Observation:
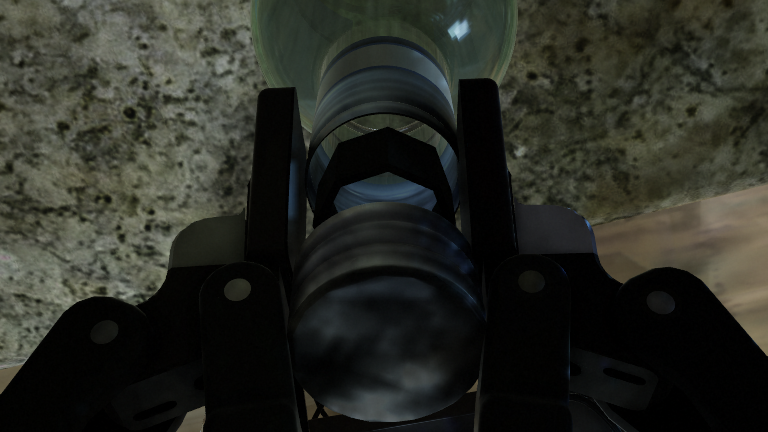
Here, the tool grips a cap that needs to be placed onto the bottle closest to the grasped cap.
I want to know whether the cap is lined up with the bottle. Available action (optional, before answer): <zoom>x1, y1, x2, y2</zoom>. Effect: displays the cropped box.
<zoom>190, 72, 550, 432</zoom>
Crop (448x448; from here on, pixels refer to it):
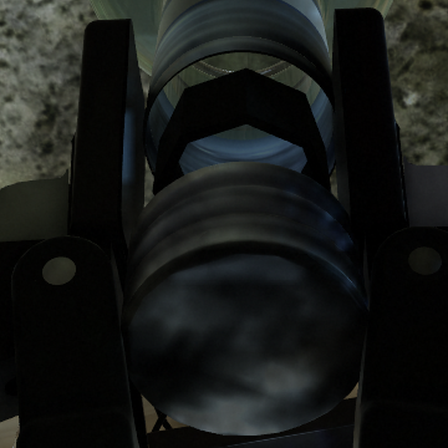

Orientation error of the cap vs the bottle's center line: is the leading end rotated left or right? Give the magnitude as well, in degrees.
Left, 1°

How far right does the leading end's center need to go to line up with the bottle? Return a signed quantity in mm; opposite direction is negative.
-0.1

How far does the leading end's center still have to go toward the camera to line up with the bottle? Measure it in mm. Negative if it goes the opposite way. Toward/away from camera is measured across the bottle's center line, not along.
3.1

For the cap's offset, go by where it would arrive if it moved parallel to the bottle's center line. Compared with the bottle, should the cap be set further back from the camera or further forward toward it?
Further forward

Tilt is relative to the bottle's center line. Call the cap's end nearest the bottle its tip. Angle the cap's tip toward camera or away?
away

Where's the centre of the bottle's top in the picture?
[242, 195]

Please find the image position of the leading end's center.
[243, 254]

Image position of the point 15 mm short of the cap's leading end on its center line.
[246, 331]

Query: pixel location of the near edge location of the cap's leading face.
[243, 157]

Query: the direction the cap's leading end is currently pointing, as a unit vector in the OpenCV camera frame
[-0.02, -0.55, 0.83]

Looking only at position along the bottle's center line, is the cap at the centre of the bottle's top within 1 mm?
No

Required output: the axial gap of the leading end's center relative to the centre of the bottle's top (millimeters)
9.8 mm

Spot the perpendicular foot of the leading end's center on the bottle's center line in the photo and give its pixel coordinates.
[242, 234]

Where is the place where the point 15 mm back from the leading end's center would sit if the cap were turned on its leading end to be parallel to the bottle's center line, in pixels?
[243, 324]

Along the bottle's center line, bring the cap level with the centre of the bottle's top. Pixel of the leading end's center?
[243, 214]
